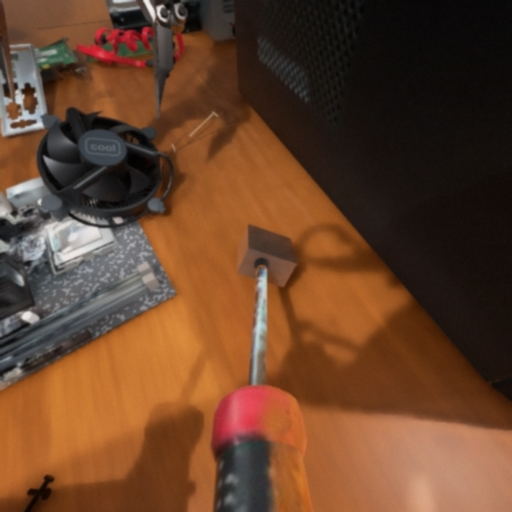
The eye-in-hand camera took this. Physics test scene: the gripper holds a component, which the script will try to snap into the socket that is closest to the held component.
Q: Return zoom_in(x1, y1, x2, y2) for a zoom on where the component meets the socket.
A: zoom_in(220, 220, 320, 320)
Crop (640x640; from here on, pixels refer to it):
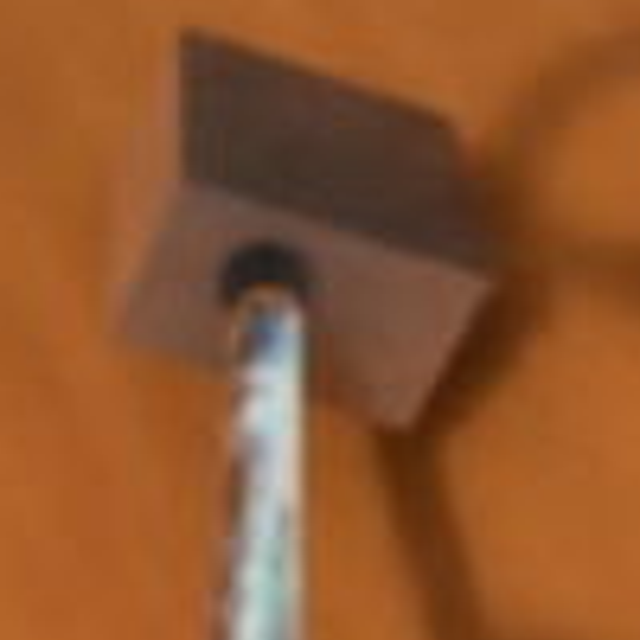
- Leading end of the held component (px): [267, 307]
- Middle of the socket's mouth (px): [267, 284]
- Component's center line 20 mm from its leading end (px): [273, 423]
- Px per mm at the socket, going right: 9.8
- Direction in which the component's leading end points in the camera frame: [-0.01, -0.49, 0.87]
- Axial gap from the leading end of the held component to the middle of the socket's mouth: 4 mm
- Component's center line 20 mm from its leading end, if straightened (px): [277, 434]
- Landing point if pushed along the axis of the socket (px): [265, 287]
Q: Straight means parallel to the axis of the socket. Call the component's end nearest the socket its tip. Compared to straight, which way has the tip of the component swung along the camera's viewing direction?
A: Away from the camera
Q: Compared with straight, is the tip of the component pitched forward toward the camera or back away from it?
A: The tip is pitched back away from the camera.
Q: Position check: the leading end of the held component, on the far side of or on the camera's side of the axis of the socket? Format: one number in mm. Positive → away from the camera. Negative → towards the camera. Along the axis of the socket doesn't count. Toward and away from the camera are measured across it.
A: 0
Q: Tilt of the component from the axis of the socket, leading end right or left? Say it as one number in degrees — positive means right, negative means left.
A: +1
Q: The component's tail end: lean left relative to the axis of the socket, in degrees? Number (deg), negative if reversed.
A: +1
